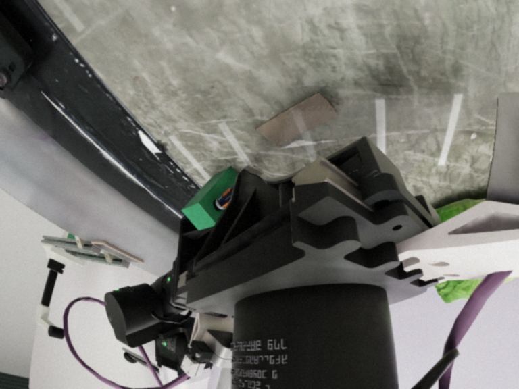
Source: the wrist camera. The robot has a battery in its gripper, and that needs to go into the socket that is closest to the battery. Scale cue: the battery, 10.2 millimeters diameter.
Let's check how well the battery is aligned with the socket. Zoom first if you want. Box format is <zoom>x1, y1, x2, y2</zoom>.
<zoom>170, 170, 270, 270</zoom>
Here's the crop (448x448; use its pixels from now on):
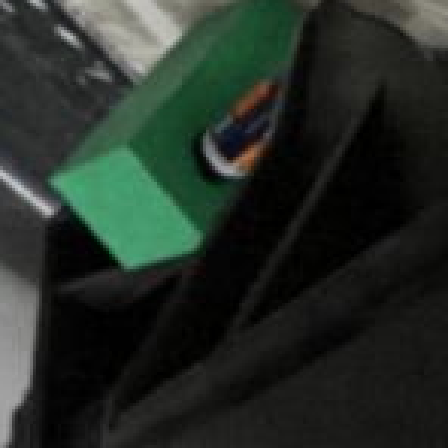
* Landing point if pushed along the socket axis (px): [217, 154]
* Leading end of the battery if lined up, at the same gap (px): [225, 152]
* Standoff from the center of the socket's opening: 0.0026 m

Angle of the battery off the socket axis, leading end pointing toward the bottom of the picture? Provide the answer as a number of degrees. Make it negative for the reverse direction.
12

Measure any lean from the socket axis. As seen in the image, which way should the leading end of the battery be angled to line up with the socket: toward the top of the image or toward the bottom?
top
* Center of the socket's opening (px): [215, 155]
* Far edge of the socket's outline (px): [236, 147]

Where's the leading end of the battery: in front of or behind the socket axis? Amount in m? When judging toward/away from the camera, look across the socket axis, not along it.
Behind, 0.0005 m
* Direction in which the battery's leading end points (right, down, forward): [-0.61, 0.43, 0.66]
